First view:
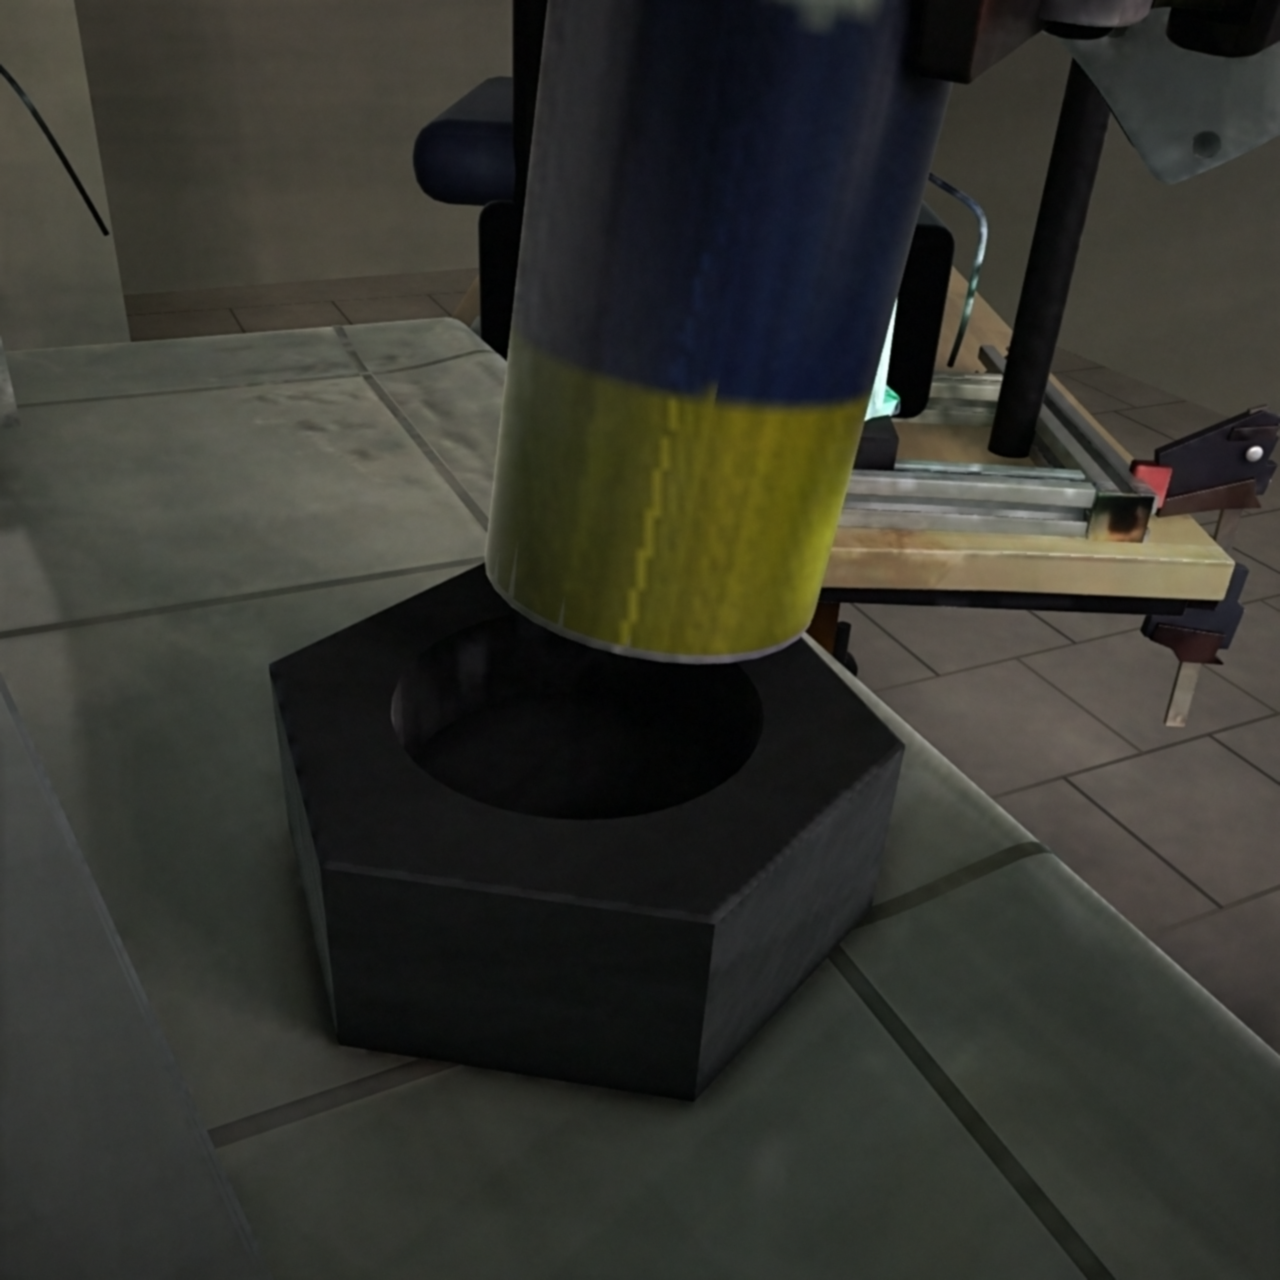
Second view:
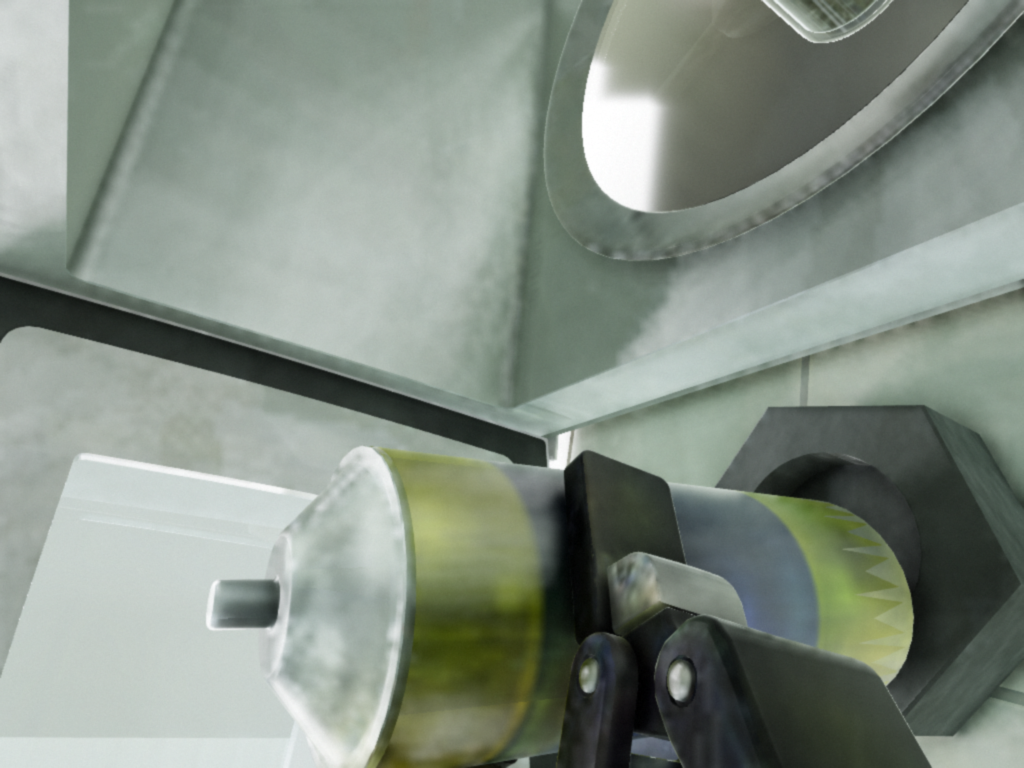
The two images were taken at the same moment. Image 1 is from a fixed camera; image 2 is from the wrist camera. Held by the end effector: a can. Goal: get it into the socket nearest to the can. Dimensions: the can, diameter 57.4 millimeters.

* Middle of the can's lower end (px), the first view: (649, 581)
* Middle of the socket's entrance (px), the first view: (579, 700)
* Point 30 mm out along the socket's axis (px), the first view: (584, 541)
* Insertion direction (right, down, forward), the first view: [-0.05, 0.85, 0.52]
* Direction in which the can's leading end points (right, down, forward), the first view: [-0.16, 0.87, 0.47]
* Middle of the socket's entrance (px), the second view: (818, 545)
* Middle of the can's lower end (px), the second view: (811, 597)
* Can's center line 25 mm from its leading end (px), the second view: (757, 597)
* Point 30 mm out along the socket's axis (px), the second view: (760, 530)
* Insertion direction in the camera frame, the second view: [0.82, 0.28, 0.49]
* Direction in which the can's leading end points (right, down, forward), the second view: [0.84, 0.17, 0.51]
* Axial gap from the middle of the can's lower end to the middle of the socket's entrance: 15.2 mm
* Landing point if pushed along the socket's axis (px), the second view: (841, 602)
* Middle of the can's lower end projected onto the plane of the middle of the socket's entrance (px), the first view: (644, 656)

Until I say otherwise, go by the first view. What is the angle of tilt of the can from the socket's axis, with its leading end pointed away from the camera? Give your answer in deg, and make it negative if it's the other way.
-3

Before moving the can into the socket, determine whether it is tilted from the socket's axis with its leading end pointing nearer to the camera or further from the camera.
Nearer

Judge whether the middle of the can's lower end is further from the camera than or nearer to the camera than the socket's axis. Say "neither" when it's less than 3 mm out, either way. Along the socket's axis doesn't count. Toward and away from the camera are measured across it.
Further

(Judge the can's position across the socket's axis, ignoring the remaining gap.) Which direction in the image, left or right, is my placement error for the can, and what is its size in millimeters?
Right, 11.0 mm

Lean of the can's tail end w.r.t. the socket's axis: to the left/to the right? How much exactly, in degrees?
6° right

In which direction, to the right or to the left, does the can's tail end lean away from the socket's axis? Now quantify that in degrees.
6° right
